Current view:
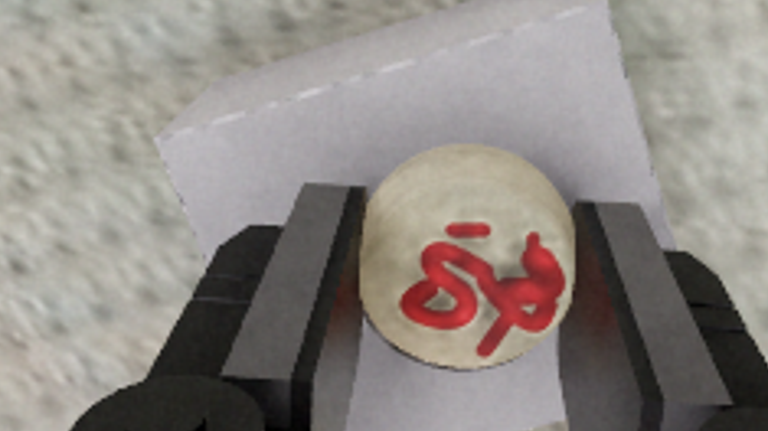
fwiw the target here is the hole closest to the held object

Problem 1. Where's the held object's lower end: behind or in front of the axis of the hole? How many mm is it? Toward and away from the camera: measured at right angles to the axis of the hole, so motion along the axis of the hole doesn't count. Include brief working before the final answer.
Leading end at (466, 230), hole at (462, 271)
Gap along the axis ≈ 1.7 mm
Pushed straight in, it lands at (466, 225)
Its miss has a component of 46.0 px toward the viewer
Scale that way ≈ 7.65 px/mm
Offset = 46.0 / 7.65 = 6.0 mm
Final answer: In front, 6.0 mm

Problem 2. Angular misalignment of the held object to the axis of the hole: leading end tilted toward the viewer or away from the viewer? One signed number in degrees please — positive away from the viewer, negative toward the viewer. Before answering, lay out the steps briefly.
Leading end at (466, 230)
10 mm back along its center line: (466, 278)
If it were straight, that would be at (467, 269)
The difference has a component of 9.6 px away from the viewer
At about 8.53 px/mm, that's 9.6 / 8.53 = 1.1 mm
Its tail end leans asin(1.1 / 10) = 6° that way, so its leading end points toward the viewer
Final answer: -6
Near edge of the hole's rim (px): (461, 164)
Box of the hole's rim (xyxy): [350, 164, 574, 371]
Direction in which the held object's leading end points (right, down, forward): [0.00, -0.35, 0.94]
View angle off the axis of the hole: 26°
